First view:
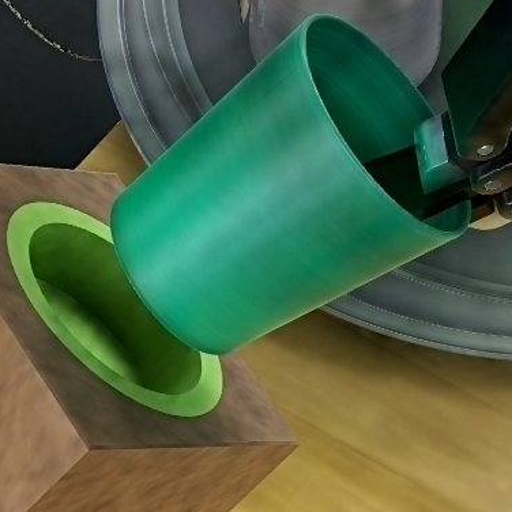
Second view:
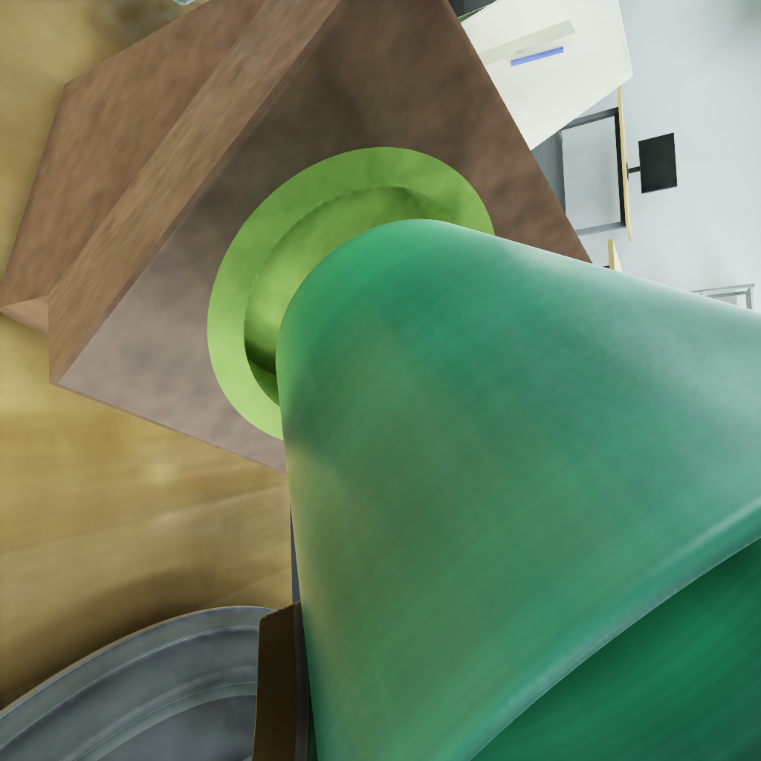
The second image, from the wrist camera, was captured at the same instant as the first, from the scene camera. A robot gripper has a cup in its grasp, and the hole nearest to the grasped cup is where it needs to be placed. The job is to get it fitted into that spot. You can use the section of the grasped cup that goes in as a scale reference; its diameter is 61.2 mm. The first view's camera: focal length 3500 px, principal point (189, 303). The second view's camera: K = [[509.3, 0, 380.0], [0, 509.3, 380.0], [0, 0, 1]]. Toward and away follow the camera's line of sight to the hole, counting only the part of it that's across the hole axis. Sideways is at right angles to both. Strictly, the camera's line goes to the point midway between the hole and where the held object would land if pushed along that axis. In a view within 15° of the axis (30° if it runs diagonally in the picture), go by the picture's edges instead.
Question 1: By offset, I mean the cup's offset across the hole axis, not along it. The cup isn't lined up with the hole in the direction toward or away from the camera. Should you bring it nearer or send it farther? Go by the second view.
Farther
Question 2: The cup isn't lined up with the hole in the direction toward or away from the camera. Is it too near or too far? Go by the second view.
Too near
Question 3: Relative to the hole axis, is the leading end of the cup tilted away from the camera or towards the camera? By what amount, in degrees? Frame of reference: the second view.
8° away
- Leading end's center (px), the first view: (170, 276)
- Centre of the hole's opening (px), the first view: (116, 307)
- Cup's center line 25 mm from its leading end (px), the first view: (234, 231)
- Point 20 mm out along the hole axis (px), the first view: (159, 264)
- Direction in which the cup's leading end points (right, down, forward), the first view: [-0.75, 0.52, 0.41]
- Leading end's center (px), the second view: (400, 344)
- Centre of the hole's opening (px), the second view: (370, 318)
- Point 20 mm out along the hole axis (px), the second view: (409, 355)
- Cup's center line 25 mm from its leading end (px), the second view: (450, 405)
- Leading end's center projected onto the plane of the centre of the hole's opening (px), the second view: (358, 305)
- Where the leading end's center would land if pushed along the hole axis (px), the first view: (124, 322)
